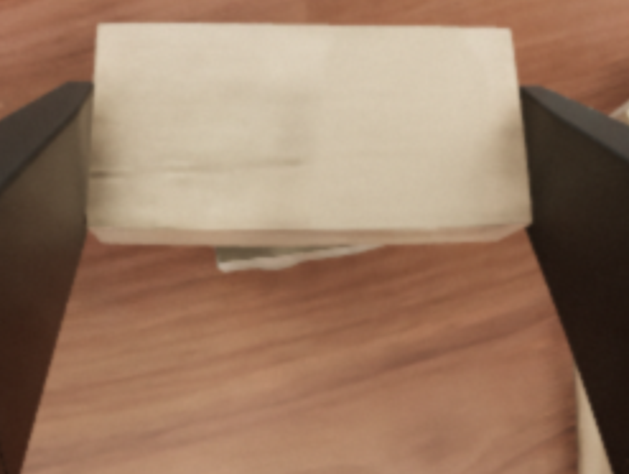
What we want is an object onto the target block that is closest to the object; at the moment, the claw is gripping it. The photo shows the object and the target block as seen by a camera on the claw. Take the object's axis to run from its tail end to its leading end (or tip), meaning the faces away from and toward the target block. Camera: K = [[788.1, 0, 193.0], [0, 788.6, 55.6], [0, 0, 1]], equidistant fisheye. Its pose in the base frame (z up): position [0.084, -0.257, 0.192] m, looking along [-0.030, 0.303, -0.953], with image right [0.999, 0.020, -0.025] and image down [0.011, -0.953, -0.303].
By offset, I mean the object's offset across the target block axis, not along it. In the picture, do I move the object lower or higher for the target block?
Move it lower in the picture.

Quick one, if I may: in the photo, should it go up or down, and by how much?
Down, 0.7 mm

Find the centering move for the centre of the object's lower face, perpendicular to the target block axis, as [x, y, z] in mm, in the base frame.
[0.0, -0.7, 0.0]

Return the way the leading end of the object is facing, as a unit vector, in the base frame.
[0.00, -0.08, -1.00]

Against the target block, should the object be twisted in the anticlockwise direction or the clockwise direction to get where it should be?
anticlockwise

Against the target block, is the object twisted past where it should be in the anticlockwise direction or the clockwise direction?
clockwise

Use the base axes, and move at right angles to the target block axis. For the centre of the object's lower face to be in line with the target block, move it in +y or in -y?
-y

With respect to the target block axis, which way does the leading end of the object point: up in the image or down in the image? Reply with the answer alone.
Down

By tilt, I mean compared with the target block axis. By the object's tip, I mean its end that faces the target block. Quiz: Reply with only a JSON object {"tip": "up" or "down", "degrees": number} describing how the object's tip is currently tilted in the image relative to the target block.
{"tip": "down", "degrees": 4}

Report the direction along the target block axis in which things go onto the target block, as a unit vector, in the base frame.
[0.00, 0.00, -1.00]
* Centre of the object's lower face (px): [303, 151]
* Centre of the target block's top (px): [302, 157]
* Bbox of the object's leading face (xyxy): [100, 59, 499, 243]
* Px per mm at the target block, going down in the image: 6.4
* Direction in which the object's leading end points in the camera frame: [0.03, 0.37, 0.93]

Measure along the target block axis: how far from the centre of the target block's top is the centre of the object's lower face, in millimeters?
Hard to tell when looking along the axis: roughly 0 to 12 mm. A look from the side would help.
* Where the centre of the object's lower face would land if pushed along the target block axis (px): [302, 152]
